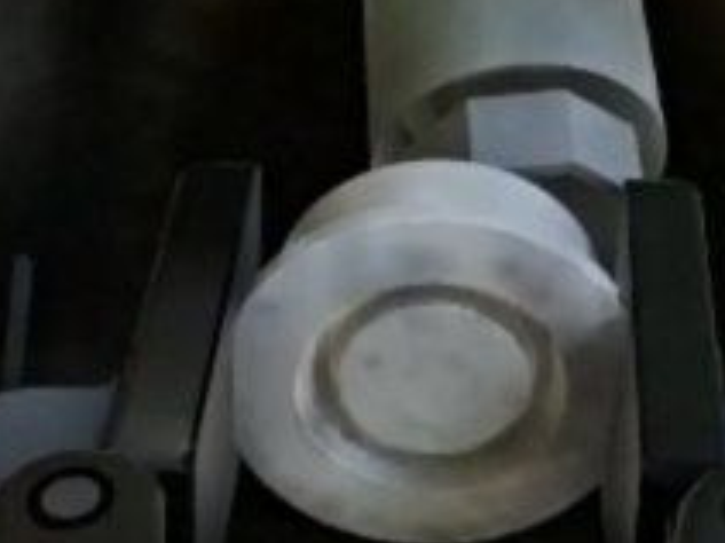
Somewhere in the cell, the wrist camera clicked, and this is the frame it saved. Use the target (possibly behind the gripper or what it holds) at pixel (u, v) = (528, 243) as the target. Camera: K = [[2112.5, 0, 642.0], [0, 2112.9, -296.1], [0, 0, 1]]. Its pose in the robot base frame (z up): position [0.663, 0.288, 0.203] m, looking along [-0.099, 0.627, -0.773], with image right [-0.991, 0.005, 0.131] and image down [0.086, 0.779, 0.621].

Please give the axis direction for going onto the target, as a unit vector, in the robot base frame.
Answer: [0.00, 0.00, -1.00]
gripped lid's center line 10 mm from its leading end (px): (433, 371)
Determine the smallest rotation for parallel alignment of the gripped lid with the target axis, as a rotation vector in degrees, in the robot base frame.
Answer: [-14, -5, 0]
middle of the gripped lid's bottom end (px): (438, 289)
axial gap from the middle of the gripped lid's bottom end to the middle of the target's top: 6 mm
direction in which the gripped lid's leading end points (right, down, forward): [-0.04, -0.43, 0.90]
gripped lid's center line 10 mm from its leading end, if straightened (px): (445, 389)
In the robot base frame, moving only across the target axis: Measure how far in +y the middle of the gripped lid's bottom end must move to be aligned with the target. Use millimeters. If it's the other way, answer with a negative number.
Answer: 3
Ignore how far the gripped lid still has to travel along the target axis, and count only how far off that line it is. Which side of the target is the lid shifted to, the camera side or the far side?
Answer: The camera side, 3 mm.
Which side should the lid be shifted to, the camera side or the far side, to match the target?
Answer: The far side, 3 mm.
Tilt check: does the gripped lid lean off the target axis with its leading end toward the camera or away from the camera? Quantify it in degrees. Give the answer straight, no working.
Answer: 14° away
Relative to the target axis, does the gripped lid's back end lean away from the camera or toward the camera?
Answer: toward
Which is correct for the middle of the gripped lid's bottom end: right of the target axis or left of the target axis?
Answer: left
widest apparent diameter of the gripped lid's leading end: 324 px
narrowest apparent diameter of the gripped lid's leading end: 254 px
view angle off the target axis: 53°
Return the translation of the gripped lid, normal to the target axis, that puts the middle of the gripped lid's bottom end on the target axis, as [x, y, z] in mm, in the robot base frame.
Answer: [-8.3, 3.0, 0.0]
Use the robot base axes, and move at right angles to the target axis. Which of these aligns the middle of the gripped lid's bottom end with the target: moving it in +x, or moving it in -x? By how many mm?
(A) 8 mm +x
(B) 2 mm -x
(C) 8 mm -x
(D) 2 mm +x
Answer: C
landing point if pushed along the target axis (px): (435, 233)
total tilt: 14°
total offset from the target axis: 9 mm
